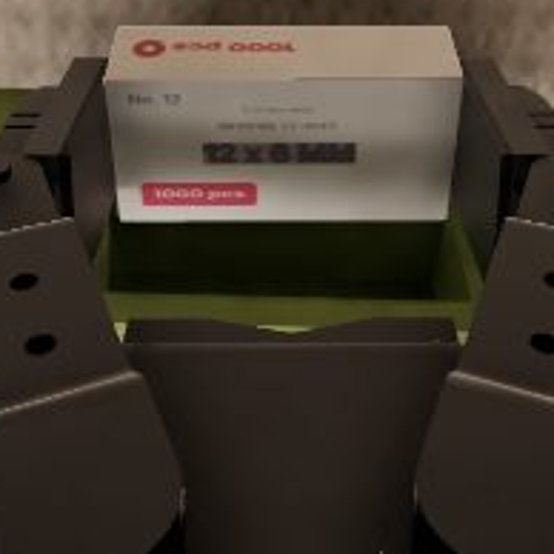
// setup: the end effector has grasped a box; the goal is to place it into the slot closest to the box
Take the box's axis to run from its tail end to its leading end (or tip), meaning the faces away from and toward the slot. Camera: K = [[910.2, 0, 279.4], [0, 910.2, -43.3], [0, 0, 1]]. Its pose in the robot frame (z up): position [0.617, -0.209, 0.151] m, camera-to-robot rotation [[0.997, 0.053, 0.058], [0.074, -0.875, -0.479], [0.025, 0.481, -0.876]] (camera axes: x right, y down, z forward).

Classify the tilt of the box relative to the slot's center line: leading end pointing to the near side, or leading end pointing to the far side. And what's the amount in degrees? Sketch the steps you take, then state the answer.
Leading end at (282, 190)
20 mm back along its center line: (283, 99)
If it were straight, that would be at (292, 99)
The difference has a component of 1.0 px to the near side
At about 3.73 px/mm, that's 1.0 / 3.73 = 0.3 mm
Its tail end leans asin(0.3 / 20) = 1° that way, so its leading end points to the far side
Final answer: Far side, 1°
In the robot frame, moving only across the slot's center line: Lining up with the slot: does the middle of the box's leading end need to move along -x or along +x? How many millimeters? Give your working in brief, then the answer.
Move right ≈ 0.8 mm, along [0.99, 0.00, 0.10]
Move to the far side ≈ -10.2 mm, along [0.10, 0.00, -0.99]
x: 0.8 × 0.99 + -10.2 × 0.1 = -0.2 mm
Final answer: -x, 0.2 mm
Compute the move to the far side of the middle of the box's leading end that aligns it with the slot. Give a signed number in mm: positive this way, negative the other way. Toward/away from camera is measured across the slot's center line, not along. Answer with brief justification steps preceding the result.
Leading end at (282, 190), slot at (281, 248)
Gap along the axis ≈ 3.2 mm
Pushed straight in, it lands at (281, 204)
Its miss has a component of 43.4 px to the far side
Scale that way ≈ 4.27 px/mm
Offset = 43.4 / 4.27 = 10.2 mm
Final answer: -10.2
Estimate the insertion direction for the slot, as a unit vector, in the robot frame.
[0.00, -1.00, 0.00]
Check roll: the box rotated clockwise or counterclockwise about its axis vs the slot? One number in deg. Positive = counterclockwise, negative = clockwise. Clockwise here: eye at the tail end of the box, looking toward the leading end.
-1
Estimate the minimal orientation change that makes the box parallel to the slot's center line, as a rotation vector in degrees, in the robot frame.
[0, 0, -4]
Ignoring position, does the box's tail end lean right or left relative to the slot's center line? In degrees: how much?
Left, 4°
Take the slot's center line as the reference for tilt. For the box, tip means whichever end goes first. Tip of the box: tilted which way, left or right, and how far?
4° to the right
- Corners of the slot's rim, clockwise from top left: (108, 199), (448, 210), (472, 302), (90, 291)
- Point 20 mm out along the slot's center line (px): (291, 156)
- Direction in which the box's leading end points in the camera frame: [0.00, 0.87, 0.49]
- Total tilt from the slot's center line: 4°
